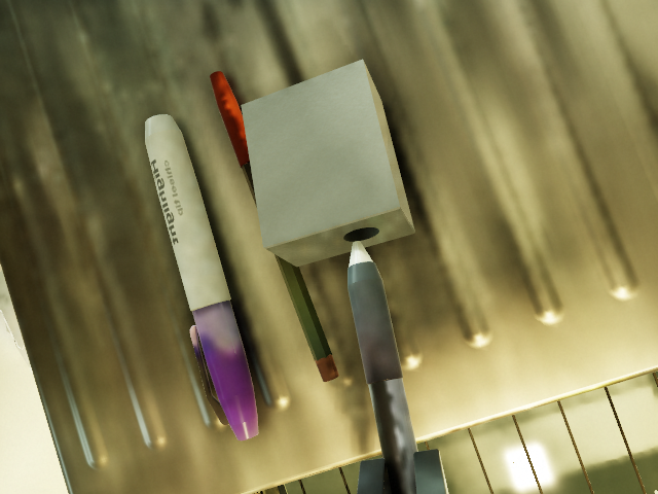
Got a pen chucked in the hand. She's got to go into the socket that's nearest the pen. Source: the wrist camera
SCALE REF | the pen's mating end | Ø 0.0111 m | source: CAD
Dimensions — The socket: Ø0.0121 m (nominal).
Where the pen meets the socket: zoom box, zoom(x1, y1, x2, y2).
zoom(290, 190, 460, 360)
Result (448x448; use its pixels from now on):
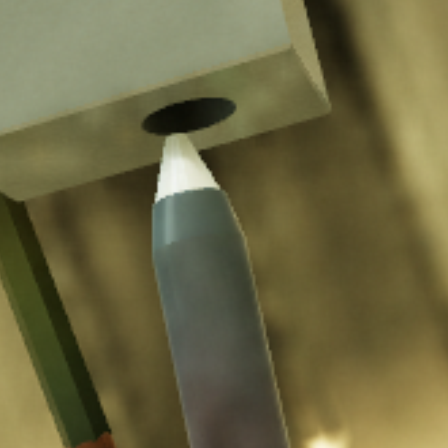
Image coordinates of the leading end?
[175, 135]
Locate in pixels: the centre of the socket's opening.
[188, 116]
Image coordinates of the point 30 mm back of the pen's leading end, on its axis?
[226, 380]
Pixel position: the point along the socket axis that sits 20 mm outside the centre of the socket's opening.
[222, 269]
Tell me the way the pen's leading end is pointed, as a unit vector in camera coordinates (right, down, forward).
[-0.18, -0.94, 0.30]
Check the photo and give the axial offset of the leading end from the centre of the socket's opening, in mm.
3.9 mm
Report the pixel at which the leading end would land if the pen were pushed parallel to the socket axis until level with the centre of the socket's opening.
[169, 106]
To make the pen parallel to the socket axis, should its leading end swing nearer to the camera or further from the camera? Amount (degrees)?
further, 1°
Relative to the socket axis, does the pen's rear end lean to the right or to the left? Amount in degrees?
left, 1°
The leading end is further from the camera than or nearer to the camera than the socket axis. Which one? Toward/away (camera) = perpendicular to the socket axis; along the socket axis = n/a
nearer
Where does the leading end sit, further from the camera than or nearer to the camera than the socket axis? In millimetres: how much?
nearer, 5.4 mm
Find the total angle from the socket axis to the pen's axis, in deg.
1°
